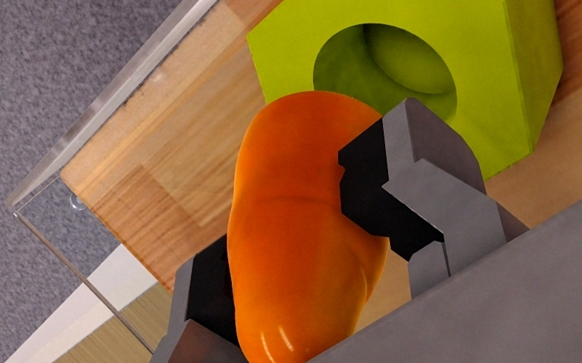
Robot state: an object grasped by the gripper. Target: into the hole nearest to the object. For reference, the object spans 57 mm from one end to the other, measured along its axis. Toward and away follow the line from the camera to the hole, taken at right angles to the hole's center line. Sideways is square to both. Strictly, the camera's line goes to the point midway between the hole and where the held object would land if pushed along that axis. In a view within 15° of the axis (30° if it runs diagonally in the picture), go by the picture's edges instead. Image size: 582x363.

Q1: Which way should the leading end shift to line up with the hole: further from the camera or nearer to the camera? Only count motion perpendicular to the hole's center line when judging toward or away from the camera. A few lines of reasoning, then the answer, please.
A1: Leading end at [324, 162], hole at [382, 92]
Gap along the axis ≈ 29.8 mm
Pushed straight in, it lands at [373, 96]
Its miss has a component of 7.6 px further from the camera
Scale that way ≈ 4.0 px/mm
Offset = 7.6 / 4.0 = 1.9 mm
Answer: nearer
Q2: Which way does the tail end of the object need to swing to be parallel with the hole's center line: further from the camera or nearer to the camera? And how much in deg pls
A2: further, 7°
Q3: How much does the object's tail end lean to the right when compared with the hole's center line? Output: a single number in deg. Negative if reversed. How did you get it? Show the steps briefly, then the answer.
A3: Leading end at [324, 162]
50 mm back along its center line: [273, 344]
If it were straight, that would be at [199, 330]
The difference has a component of 67.5 px to the right
At about 7.1 px/mm, that's 67.5 / 7.1 = 9.5 mm
Its tail end leans asin(9.5 / 50) = 11° that way, so its leading end points to the left
Answer: 11
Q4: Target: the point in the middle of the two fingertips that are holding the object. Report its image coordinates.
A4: [316, 200]
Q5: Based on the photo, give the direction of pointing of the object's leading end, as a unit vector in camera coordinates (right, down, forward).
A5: [0.21, -0.48, 0.85]
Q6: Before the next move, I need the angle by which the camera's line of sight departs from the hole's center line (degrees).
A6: 31°
